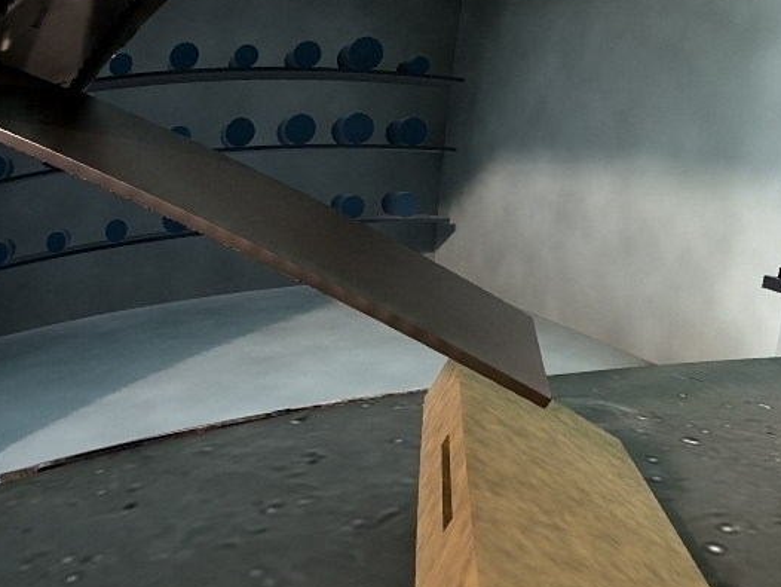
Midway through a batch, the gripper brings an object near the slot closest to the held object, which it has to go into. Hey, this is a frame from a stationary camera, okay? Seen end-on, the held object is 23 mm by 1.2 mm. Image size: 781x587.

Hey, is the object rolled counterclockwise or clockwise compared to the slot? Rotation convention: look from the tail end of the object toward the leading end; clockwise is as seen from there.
clockwise

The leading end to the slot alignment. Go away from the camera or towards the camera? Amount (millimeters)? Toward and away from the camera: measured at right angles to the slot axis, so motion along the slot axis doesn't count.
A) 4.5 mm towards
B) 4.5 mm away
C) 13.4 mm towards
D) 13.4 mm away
D

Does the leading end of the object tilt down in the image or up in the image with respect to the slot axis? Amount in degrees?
up, 2°
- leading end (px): (538, 356)
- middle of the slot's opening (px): (446, 476)

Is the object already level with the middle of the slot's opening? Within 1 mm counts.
yes
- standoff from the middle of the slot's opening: 0.8 mm
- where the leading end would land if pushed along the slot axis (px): (545, 361)
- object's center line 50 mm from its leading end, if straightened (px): (115, 127)
